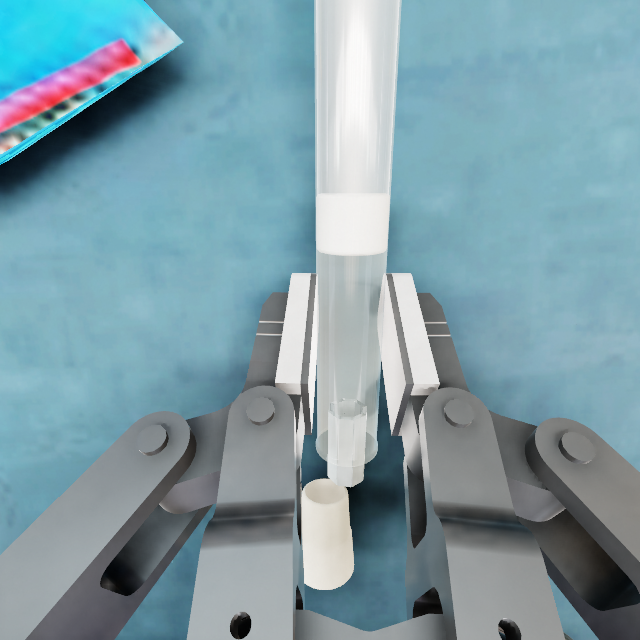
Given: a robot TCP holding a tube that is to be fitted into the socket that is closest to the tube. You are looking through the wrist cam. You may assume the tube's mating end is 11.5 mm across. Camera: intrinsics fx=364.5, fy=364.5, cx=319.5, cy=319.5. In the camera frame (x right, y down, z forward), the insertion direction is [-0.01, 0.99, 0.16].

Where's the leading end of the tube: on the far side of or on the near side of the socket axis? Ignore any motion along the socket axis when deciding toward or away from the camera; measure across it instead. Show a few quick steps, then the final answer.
Leading end at [346, 473], socket at [325, 490]
Gap along the axis ≈ 4.0 mm
Pushed straight in, it lands at [345, 484]
Its miss has a component of 7.4 px to the far side
Scale that way ≈ 1.89 px/mm
Offset = 7.4 / 1.89 = 3.9 mm
=> far side
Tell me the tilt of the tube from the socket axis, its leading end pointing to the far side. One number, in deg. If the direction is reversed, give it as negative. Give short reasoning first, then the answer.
If it were straight, the tube would be seen about 58° from end-on
It's seen about 48° from end-on
Its tail end leans 58 - 48 = 10° to the near side, so its leading end points to the far side
=> 10
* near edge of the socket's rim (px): [324, 504]
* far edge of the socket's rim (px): [325, 478]
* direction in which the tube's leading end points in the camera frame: [0.00, 0.94, 0.33]
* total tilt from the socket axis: 10 deg
